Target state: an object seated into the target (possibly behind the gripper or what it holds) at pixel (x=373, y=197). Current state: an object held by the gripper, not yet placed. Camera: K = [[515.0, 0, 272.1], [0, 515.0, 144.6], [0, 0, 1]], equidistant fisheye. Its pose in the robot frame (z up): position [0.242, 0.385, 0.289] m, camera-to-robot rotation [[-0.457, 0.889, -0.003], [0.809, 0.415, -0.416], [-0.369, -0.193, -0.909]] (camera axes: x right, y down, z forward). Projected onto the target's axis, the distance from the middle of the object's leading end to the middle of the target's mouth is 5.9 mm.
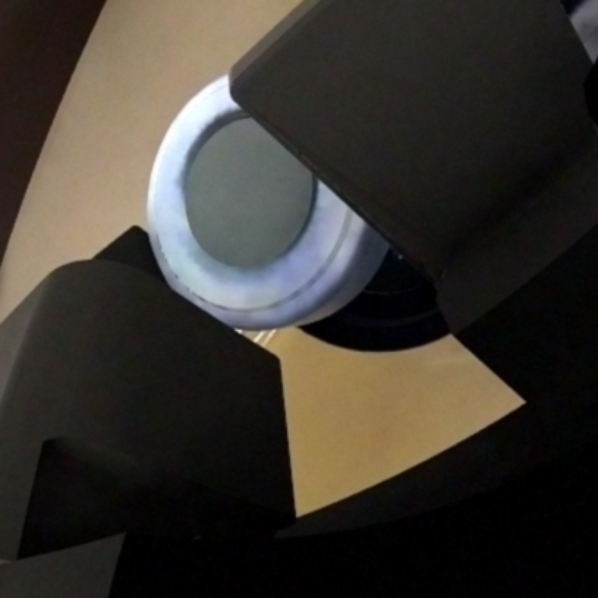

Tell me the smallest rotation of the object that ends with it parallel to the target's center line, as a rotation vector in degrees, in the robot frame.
[-9, -2, 0]
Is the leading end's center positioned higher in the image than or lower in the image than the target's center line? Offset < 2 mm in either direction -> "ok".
lower
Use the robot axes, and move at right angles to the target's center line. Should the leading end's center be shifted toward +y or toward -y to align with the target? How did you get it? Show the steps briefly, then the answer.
Move toward the bottom of the picture ≈ -8.1 mm, along [0.99, 0.15, 0.00]
Move further from the camera ≈ -20.6 mm, along [0.15, -0.99, 0.00]
y: -8.1 × 0.15 + -20.6 × -0.99 = 19.2 mm
So: +y
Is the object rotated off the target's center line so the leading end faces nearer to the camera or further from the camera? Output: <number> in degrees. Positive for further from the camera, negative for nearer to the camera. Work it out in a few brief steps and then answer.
Leading end at [277, 200]
10 mm back along its center line: [254, 194]
If it were straight, that would be at [260, 196]
The difference has a component of 6.7 px further from the camera
At about 4.14 px/mm, that's 6.7 / 4.14 = 1.6 mm
Its rear end leans asin(1.6 / 10) = 9° that way, so its leading end points nearer to the camera
So: -9
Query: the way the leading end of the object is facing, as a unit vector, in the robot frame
[-0.03, 0.16, -0.99]
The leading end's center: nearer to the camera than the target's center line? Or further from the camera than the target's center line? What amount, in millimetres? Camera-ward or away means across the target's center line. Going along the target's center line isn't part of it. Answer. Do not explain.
20.6 mm further
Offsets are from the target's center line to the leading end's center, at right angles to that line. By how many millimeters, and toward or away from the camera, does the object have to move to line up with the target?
20.6 mm toward the camera.
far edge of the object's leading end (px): [188, 167]
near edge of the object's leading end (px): [391, 241]
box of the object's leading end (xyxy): [180, 81, 398, 327]
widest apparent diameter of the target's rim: 258 px
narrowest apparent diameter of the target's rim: 248 px
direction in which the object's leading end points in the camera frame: [0.51, 0.23, 0.83]
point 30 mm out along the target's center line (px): [343, 181]
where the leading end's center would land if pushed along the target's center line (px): [285, 202]
